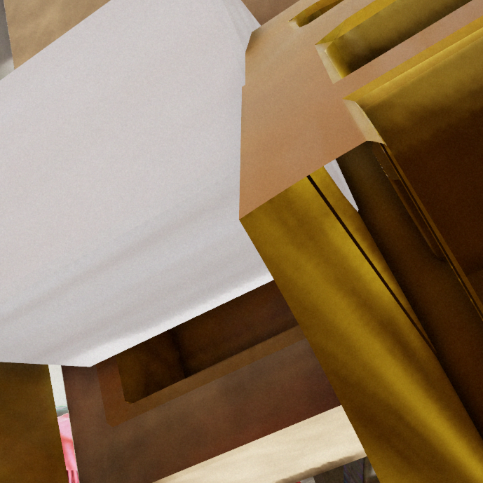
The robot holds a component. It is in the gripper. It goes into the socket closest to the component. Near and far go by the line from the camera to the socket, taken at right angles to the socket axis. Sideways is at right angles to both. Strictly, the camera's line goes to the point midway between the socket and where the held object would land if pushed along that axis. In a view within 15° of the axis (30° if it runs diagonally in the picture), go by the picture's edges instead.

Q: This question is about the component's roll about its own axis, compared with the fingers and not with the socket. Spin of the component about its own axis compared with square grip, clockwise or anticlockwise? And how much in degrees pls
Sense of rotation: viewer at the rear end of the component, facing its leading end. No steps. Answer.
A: Clockwise, 2°
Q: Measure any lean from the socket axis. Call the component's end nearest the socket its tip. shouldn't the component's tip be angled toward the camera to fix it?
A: yes
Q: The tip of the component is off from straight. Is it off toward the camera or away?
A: away
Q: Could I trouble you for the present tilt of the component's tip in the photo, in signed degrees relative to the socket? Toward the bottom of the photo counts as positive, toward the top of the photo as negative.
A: -5°
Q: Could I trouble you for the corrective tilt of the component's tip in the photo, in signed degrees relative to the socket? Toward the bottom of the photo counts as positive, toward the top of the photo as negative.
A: +5°
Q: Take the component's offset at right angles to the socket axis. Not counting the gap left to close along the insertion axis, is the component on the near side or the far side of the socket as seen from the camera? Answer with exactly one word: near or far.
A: far
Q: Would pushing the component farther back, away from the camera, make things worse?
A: Yes
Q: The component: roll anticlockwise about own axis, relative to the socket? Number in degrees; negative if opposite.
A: -1
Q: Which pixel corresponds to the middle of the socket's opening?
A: (238, 263)
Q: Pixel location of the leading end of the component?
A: (193, 234)
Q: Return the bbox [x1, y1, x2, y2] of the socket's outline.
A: [97, 113, 432, 406]
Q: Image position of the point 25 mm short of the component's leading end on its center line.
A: (48, 168)
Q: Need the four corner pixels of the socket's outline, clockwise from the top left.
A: (97, 265), (356, 113), (432, 261), (126, 406)
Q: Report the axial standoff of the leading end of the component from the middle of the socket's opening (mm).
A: 6 mm
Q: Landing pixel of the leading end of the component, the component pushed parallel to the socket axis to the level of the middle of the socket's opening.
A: (222, 253)
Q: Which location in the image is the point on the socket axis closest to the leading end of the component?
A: (210, 244)
